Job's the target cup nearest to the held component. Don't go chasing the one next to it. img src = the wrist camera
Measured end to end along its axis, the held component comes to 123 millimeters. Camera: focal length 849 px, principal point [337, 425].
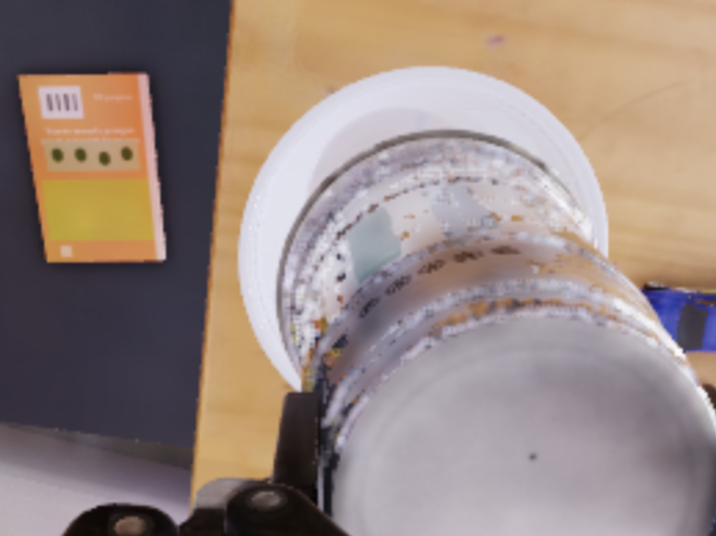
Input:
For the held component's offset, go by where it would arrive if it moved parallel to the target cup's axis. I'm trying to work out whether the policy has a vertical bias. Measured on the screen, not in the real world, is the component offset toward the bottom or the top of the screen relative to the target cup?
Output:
Bottom
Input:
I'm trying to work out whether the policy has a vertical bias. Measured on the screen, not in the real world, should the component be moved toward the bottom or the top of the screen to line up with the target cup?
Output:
Top
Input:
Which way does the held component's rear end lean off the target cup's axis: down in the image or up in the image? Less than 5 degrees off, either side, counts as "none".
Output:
none
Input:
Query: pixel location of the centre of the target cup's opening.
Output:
[423, 267]
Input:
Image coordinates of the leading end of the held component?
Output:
[437, 299]
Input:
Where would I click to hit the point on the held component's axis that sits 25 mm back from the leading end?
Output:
[448, 324]
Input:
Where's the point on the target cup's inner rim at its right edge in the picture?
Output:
[599, 267]
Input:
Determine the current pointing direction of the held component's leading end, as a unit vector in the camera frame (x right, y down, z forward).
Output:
[0.00, -0.41, 0.91]
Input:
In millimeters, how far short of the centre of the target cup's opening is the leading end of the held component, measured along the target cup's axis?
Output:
Unclear from nearly end-on: roughly 16 to 45 mm. A side view would settle it.
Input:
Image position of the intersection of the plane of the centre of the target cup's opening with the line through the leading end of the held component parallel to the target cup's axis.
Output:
[430, 283]
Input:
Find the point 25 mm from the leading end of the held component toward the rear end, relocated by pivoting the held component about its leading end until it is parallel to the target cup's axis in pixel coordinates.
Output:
[447, 322]
